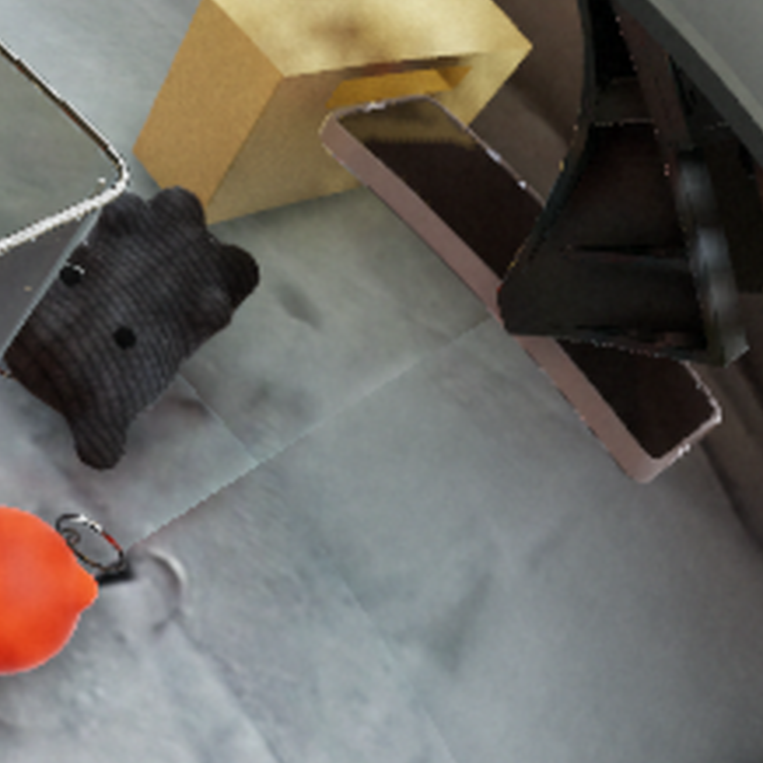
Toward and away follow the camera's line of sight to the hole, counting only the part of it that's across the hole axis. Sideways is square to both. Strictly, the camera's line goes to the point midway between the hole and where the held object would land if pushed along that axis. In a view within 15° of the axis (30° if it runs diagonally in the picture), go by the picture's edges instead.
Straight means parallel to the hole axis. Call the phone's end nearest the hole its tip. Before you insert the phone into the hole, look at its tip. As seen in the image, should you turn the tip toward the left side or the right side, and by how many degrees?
The right side, 11 degrees

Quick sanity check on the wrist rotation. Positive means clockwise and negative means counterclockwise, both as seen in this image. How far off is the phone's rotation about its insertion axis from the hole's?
6°

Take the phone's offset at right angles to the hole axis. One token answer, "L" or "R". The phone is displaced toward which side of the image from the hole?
L

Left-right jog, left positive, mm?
-15.2 mm
